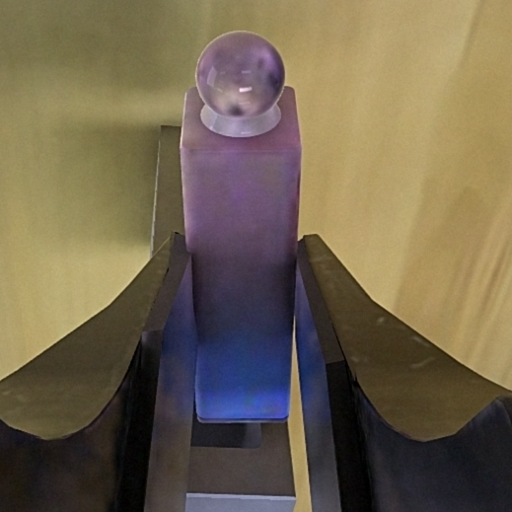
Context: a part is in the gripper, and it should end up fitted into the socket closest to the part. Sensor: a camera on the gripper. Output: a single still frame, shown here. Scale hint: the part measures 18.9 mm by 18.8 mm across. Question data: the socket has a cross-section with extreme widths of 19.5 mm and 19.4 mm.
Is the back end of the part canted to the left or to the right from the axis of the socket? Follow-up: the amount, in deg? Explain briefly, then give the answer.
Leading end at [242, 385]
50 mm back along its center line: [241, 202]
If it were straight, that would be at [279, 202]
The difference has a component of 37.3 px to the left
At about 5.72 px/mm, that's 37.3 / 5.72 = 6.5 mm
Its back end leans asin(6.5 / 50) = 7° that way, so its leading end points to the right
=> 7° left
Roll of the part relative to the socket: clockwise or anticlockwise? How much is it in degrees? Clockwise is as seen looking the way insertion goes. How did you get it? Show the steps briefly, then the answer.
Across its leading end, its midline runs from [199, 385] to [286, 385]
Matched to the socket, that would run from [199, 387] to [286, 383]
So it's rolled about 2° clockwise
=> 2° clockwise
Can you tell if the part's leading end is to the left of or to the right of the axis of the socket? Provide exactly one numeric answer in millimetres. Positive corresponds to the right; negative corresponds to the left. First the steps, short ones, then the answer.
Leading end at [242, 385], socket at [215, 407]
Gap along the axis ≈ 9.5 mm
Pushed straight in, it lands at [237, 413]
Its miss has a component of 22.8 px to the right
Scale that way ≈ 4.6 px/mm
Offset = 22.8 / 4.6 = 5.0 mm
=> 5.0
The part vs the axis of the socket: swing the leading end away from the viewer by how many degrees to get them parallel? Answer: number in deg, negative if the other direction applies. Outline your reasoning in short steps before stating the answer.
If it were straight, the part would be seen about 39° from end-on
It's seen about 38° from end-on
Its back end leans 39 - 38 = 1° toward the viewer, so its leading end points away from the viewer
=> -1
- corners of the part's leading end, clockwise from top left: [200, 350], [284, 350], [289, 423], [197, 423]
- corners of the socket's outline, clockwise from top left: [171, 369], [256, 373], [262, 449], [169, 445]
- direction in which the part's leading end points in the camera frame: [0.01, 0.82, 0.58]
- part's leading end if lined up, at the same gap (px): [220, 379]
